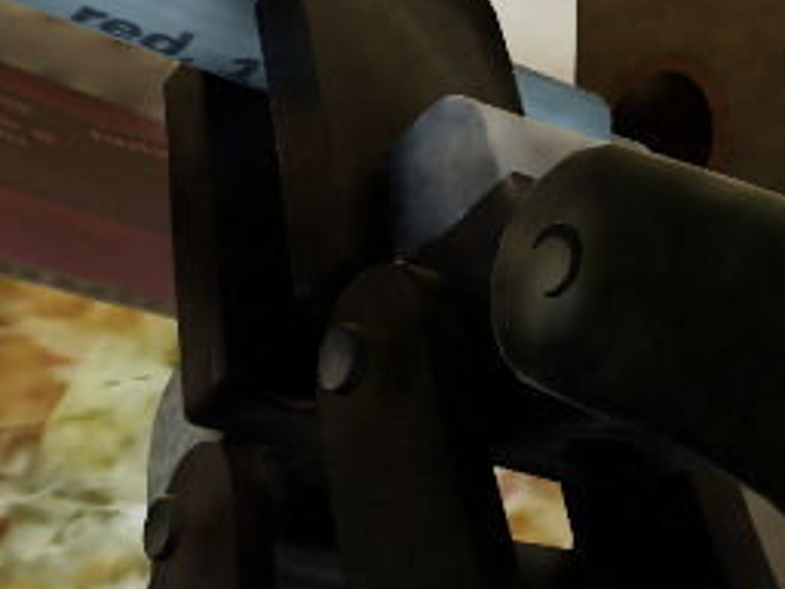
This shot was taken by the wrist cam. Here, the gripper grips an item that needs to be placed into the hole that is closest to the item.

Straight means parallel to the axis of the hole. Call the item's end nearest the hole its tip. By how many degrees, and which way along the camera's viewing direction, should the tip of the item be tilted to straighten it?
4° away from the camera

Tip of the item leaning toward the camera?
Yes

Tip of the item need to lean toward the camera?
No

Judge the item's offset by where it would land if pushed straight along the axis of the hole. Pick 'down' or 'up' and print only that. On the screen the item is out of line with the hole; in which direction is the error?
down

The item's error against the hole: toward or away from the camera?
Toward

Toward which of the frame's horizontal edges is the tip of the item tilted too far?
Toward the bottom edge

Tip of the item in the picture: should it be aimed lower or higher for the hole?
higher

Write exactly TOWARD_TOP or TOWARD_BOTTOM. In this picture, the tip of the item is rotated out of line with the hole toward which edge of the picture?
TOWARD_BOTTOM
